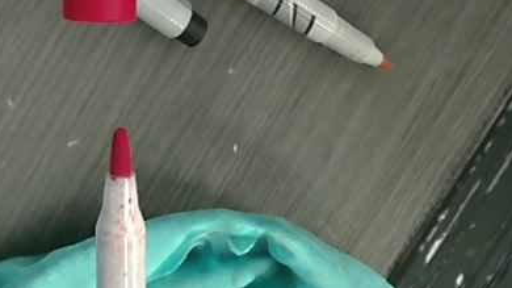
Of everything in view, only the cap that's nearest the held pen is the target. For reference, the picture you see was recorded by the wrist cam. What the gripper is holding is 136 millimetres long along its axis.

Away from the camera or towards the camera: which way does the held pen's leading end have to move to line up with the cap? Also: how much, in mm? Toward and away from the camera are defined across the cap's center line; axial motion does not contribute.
Hard to tell from this view: somewhere between 1 mm towards and 10 mm away. I'd look again from closer, or from another side.

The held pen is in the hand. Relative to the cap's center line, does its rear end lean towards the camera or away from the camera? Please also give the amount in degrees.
Away, 4°

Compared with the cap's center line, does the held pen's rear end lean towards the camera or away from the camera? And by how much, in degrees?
Away, 4°
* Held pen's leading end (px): (120, 127)
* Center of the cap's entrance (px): (99, 19)
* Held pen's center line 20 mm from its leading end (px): (120, 249)
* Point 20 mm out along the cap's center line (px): (99, 157)
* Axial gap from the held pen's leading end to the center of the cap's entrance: 14 mm
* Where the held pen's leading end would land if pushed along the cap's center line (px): (122, 22)
